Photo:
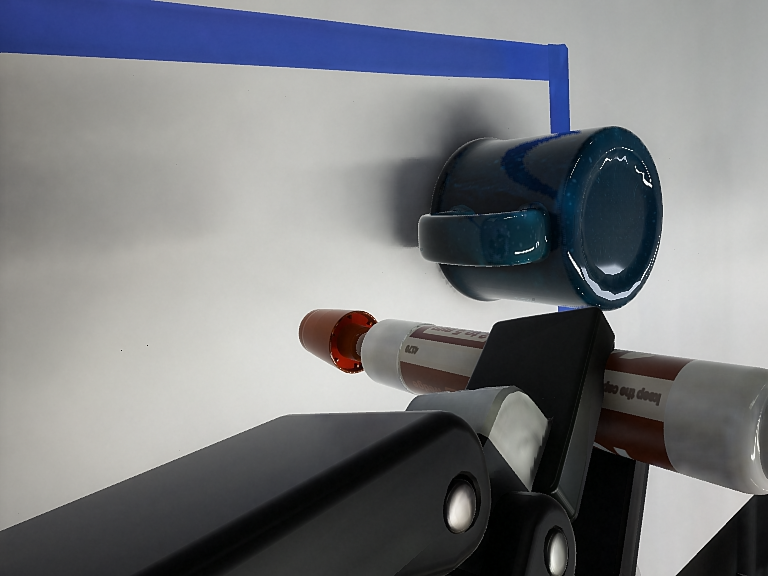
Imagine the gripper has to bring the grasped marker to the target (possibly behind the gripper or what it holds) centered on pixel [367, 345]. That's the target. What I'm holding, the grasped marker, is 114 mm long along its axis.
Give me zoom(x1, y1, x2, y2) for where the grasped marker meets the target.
zoom(300, 230, 490, 420)
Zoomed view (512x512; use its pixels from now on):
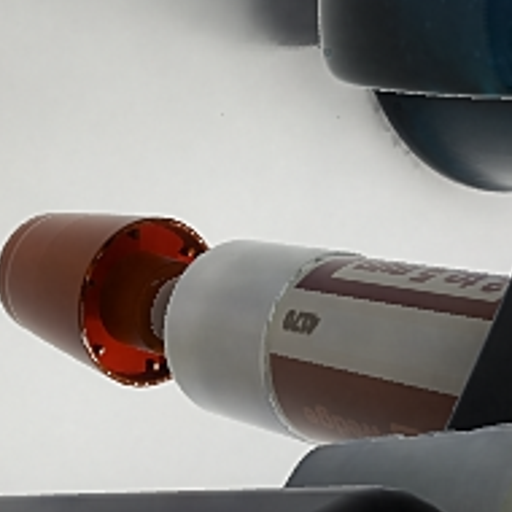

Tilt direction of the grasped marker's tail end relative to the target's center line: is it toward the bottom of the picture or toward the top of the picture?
up
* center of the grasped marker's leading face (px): (237, 327)
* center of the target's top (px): (181, 310)
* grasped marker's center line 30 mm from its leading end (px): (440, 370)
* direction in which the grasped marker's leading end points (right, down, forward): [-0.57, -0.03, 0.82]
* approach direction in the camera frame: [-0.60, -0.08, 0.79]
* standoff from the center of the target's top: 10.3 mm
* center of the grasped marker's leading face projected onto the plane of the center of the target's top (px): (178, 310)
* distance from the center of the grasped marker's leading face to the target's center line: 0.3 mm
